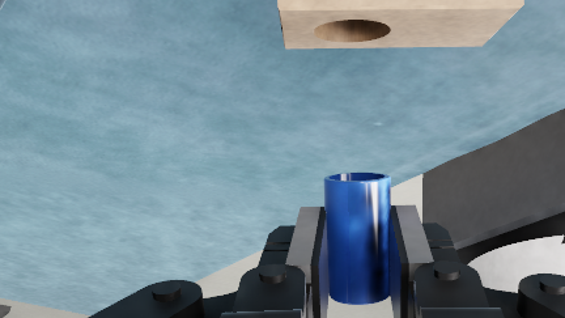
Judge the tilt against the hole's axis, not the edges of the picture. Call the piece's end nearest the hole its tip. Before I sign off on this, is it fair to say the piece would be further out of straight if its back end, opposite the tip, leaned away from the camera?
Yes
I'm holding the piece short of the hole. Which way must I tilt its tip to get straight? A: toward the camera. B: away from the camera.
B
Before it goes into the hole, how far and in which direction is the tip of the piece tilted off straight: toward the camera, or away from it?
11° toward the camera
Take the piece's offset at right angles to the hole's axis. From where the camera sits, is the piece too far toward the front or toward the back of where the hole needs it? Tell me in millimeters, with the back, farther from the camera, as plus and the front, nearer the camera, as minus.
+11 mm
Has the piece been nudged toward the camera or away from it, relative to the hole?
Away from it
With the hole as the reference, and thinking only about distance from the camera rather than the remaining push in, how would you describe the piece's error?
Further from the camera than the target
